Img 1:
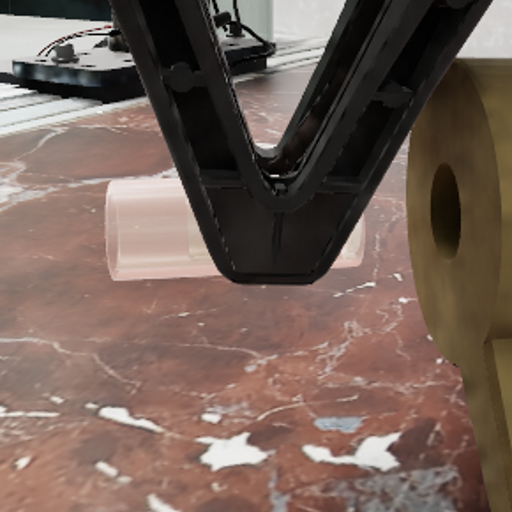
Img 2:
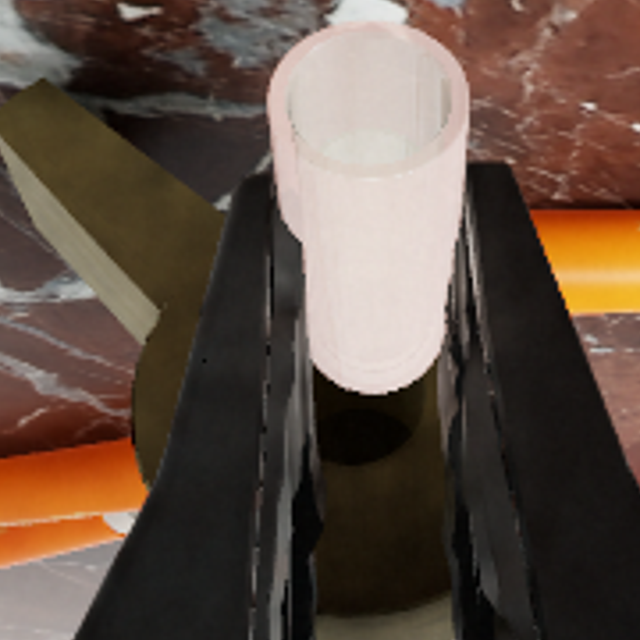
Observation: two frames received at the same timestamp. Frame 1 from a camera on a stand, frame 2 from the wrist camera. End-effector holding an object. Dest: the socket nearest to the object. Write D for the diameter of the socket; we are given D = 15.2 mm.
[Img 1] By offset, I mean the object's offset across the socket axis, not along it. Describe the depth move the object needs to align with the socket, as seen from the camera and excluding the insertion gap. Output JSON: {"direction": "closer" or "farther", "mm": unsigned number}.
{"direction": "closer", "mm": 2.9}
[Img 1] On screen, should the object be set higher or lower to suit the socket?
higher
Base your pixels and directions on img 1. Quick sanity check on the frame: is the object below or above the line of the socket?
Below
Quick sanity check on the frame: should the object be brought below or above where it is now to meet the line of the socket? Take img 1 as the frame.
Above
